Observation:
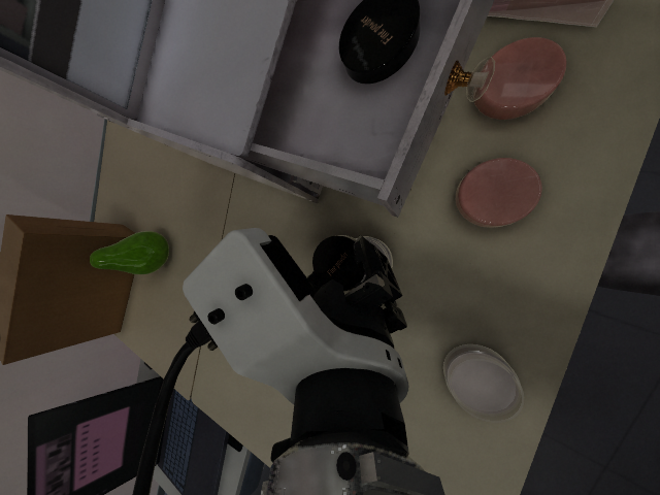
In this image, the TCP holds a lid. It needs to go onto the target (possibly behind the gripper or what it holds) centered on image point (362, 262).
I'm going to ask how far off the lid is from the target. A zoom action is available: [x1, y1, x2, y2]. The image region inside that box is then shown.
[290, 180, 420, 310]
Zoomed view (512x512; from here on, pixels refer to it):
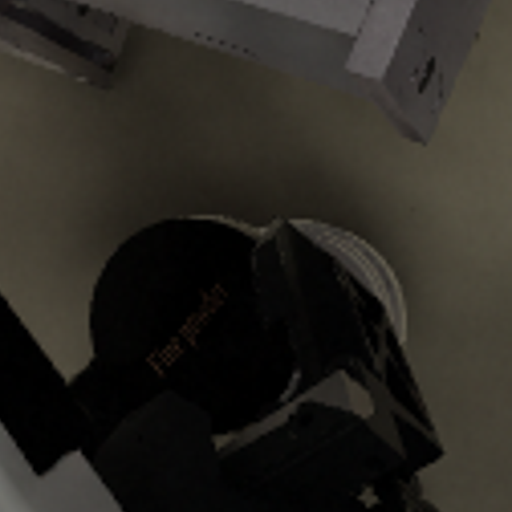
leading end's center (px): (204, 320)
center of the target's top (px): (287, 324)
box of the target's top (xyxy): [194, 226, 388, 422]
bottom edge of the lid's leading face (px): (230, 423)
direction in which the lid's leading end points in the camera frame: [0.36, -0.10, 0.93]
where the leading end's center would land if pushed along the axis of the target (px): (212, 319)
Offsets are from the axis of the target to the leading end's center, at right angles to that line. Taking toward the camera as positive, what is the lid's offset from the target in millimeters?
-18.6 mm
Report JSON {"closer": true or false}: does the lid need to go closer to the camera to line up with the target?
{"closer": true}
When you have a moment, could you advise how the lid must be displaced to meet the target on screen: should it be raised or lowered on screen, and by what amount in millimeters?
Lowered, 5.0 mm
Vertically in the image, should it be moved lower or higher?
Lower
